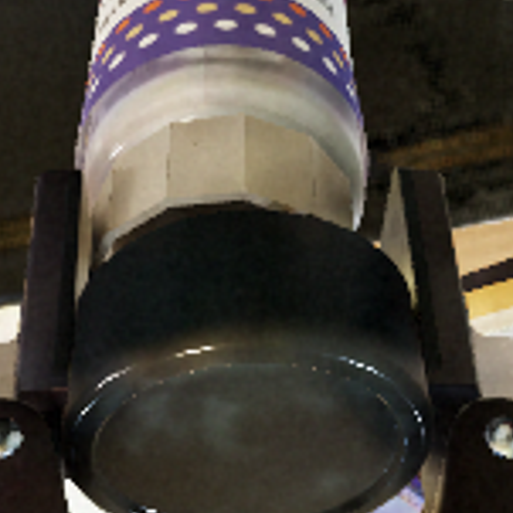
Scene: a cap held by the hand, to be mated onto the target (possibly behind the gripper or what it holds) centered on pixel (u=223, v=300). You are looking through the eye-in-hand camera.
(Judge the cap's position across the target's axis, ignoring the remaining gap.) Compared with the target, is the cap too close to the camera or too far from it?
Too close
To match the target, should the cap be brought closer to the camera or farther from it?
Farther
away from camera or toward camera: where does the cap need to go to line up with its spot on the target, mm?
away from camera, 3 mm
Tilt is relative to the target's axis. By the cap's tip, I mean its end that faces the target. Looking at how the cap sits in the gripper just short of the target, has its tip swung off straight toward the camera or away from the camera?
Its tip has swung 5° toward the camera.
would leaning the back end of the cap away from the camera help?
no
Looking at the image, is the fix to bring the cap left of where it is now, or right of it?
The fix is to bring it left.
